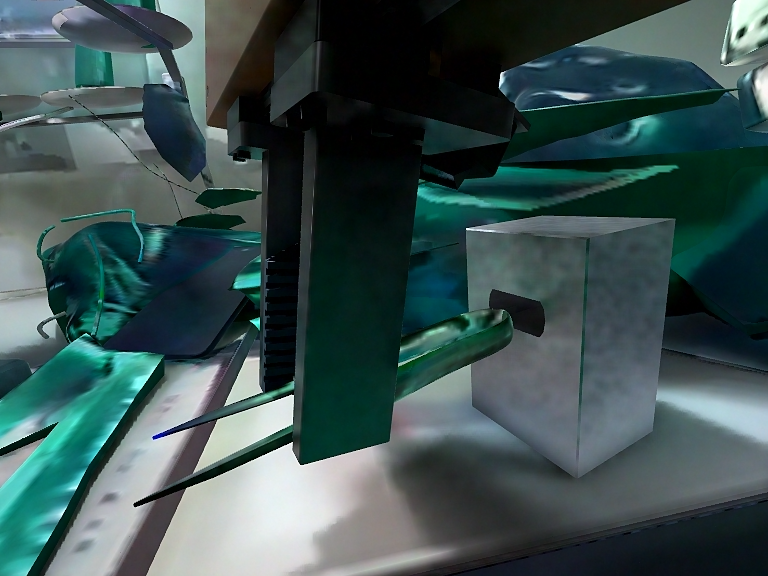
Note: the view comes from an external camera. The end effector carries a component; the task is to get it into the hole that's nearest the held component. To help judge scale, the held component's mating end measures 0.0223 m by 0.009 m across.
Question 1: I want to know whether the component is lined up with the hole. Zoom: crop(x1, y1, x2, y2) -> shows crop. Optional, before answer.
crop(390, 200, 620, 430)
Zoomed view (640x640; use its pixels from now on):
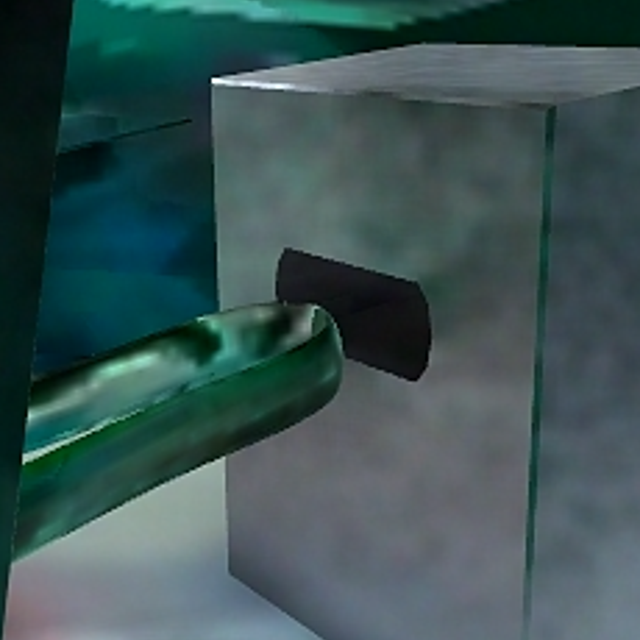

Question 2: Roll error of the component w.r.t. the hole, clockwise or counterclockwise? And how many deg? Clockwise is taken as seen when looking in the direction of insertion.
0 degrees

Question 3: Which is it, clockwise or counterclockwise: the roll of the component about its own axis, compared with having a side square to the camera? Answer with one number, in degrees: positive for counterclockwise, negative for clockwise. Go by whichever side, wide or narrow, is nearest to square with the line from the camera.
-31

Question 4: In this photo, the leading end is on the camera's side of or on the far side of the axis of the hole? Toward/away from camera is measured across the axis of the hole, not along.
far side

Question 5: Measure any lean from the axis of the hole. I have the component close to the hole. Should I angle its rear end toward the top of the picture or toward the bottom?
Top

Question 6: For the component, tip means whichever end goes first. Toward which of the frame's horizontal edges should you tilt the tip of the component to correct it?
Toward the bottom edge

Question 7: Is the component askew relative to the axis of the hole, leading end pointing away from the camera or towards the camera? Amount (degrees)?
towards, 3 degrees

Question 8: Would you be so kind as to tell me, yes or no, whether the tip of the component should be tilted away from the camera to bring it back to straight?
Yes
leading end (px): [325, 336]
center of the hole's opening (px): [346, 311]
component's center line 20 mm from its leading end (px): [201, 387]
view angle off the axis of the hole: 47 degrees
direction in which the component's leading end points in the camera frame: [0.88, -0.27, 0.39]
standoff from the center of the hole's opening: 3 mm
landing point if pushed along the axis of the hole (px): [343, 330]
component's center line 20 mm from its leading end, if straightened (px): [202, 375]
